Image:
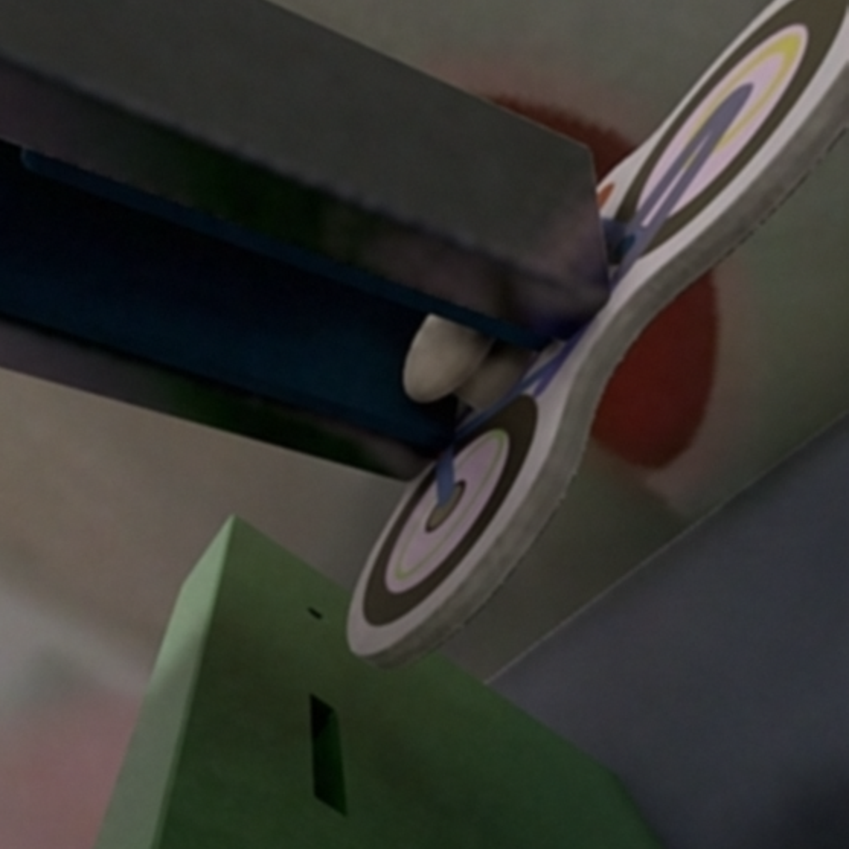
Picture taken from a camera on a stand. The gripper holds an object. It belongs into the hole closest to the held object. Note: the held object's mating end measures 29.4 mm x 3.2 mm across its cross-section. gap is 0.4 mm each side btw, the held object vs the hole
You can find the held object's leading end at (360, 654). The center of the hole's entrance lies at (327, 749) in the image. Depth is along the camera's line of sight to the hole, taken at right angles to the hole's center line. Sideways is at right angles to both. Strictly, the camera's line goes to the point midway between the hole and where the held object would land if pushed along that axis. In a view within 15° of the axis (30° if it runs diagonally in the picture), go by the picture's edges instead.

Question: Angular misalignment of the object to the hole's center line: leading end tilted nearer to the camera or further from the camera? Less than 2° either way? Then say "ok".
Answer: ok

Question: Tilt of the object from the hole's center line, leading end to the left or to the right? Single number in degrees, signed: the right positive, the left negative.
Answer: 1

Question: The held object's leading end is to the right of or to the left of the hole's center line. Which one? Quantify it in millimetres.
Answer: 3.5 mm left

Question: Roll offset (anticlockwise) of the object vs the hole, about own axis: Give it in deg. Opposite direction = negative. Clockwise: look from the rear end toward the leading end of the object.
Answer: 6

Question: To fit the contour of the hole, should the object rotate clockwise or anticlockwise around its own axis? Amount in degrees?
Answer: 6° clockwise

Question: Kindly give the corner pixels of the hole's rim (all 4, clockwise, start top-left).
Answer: (309, 692), (337, 711), (348, 818), (314, 796)

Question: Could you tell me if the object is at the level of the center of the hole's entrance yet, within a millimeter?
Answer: No

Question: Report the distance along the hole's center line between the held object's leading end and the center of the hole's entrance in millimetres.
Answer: 10.3 mm

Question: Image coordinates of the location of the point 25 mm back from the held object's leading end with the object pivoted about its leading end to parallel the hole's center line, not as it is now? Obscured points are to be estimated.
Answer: (525, 445)

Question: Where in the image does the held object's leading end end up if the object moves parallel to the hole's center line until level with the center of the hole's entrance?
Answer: (299, 730)
